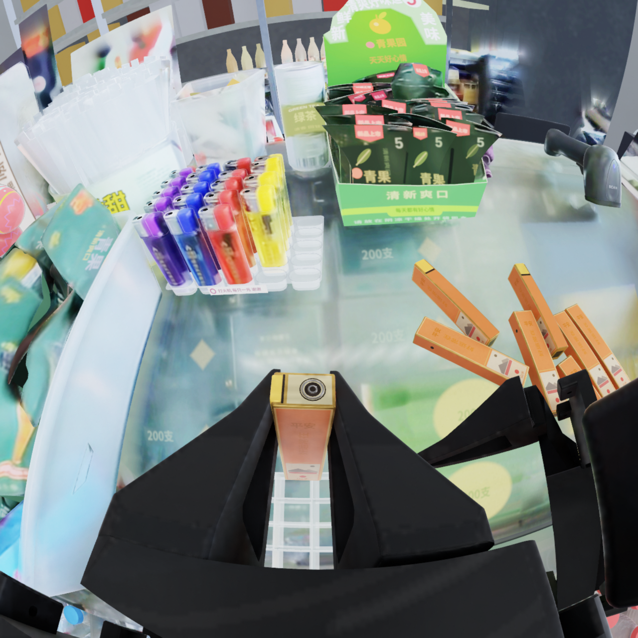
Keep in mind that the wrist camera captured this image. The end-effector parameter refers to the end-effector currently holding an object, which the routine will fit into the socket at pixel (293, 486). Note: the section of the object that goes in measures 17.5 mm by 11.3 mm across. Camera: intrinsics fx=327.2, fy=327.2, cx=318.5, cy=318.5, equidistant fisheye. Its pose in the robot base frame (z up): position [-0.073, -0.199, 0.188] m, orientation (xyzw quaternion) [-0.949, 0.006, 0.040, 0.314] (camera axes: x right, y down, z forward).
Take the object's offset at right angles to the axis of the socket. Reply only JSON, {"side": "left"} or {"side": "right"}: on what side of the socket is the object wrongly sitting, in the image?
{"side": "right"}
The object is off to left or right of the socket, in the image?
Right
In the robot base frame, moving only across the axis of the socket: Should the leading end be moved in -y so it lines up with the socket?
Yes
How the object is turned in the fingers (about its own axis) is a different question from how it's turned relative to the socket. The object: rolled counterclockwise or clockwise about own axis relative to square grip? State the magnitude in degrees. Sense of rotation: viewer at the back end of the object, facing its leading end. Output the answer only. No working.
Counterclockwise, 1°
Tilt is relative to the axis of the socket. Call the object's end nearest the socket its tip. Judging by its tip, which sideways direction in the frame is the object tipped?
Left
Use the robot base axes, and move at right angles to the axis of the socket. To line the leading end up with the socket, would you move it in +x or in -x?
-x
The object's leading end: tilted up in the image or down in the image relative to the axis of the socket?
Down
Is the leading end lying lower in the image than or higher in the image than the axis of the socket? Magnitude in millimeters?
Higher, 6.8 mm
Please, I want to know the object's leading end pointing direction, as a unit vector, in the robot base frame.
[-0.12, -0.10, -0.99]
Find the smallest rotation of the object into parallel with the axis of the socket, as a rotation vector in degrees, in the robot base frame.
[6, -7, 0]
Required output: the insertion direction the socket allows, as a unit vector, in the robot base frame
[0.00, 0.00, -1.00]
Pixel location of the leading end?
(303, 469)
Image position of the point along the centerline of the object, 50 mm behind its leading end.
(303, 432)
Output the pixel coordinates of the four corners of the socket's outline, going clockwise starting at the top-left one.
(276, 474), (310, 474), (311, 497), (276, 497)
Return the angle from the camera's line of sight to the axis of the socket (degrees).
11°
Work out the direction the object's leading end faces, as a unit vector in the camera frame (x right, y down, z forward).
[-0.04, 0.67, 0.74]
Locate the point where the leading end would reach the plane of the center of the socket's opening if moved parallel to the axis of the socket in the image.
(305, 473)
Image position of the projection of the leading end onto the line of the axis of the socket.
(289, 483)
